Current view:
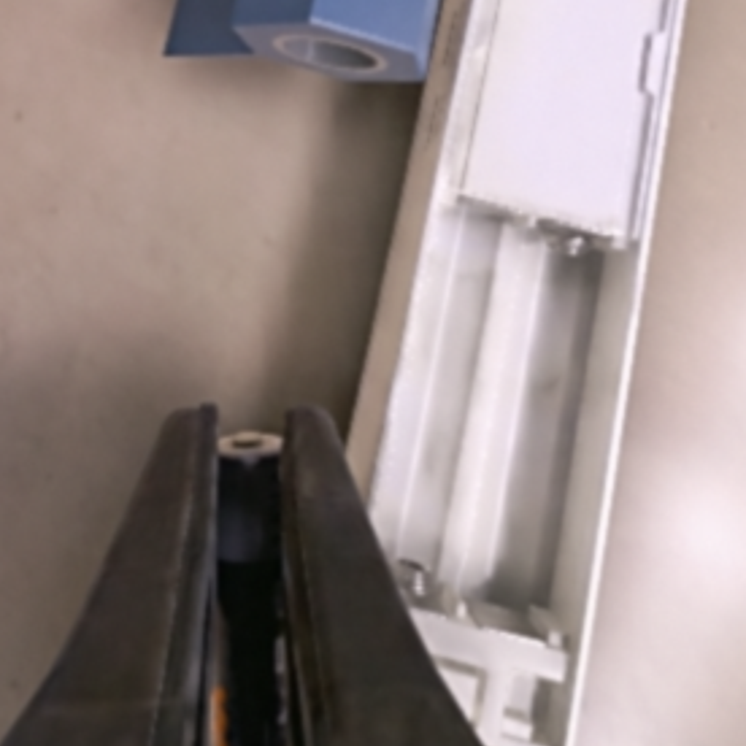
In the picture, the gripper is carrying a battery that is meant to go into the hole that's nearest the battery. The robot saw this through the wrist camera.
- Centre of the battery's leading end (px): (247,435)
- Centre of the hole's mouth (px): (329,54)
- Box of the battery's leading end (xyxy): [205, 425, 289, 446]
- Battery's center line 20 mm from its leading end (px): (253,619)
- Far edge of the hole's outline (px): (327,65)
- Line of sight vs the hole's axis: 76°
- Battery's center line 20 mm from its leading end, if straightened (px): (209,617)
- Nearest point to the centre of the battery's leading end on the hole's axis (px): (247,444)
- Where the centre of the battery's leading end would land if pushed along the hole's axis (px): (325,62)

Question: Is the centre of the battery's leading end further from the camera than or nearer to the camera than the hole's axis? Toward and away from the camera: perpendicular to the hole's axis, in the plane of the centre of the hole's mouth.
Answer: Further

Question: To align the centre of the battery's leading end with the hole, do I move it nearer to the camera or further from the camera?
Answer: Nearer

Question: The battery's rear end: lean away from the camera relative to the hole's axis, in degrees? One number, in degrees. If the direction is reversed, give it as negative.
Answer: +2

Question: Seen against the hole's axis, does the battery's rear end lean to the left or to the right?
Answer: Right

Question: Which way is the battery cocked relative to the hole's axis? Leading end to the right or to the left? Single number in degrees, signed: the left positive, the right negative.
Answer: +15
